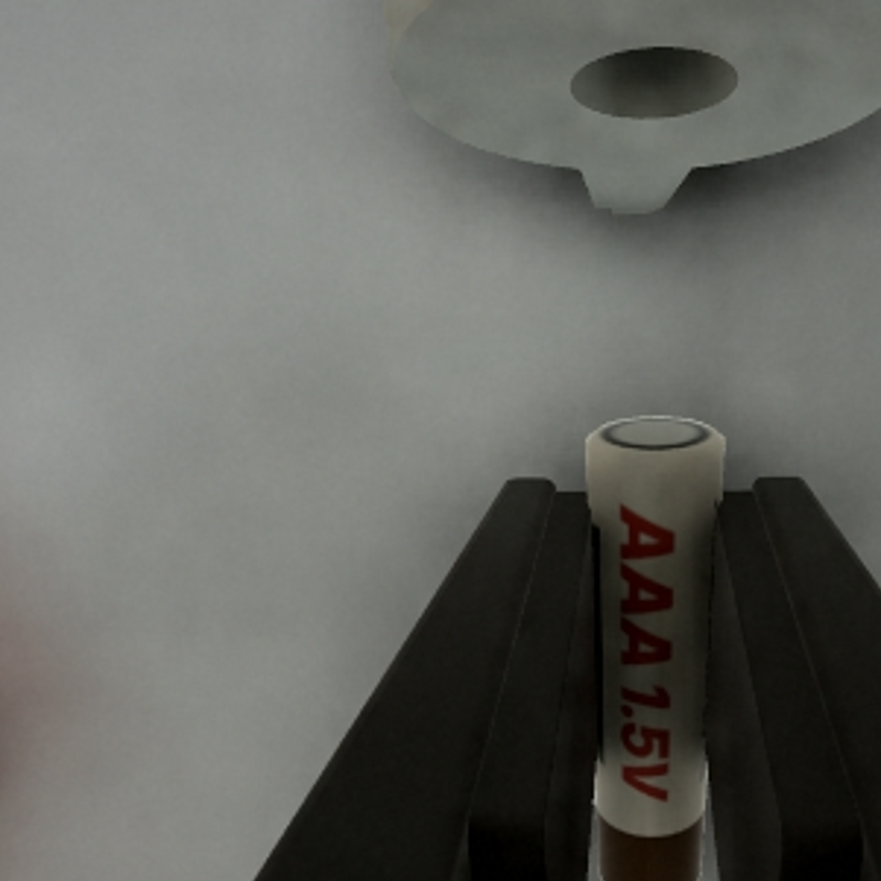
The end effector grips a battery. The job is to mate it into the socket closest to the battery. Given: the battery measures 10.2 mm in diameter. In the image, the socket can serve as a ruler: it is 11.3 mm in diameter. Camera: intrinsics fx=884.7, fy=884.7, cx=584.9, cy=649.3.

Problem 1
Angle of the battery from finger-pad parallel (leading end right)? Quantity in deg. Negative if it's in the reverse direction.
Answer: 0
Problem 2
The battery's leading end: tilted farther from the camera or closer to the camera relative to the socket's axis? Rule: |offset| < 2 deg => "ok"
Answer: closer
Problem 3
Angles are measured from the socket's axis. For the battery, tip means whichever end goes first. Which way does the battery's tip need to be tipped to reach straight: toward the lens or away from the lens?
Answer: Away from the lens, by 19°.
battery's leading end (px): [655, 432]
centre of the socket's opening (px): [653, 86]
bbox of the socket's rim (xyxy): [570, 47, 738, 118]
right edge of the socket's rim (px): [738, 82]
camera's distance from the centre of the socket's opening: 7.1 cm
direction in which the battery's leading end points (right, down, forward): [-0.03, -0.86, -0.50]
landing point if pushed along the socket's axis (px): [655, 89]
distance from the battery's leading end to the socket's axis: 0.5 mm
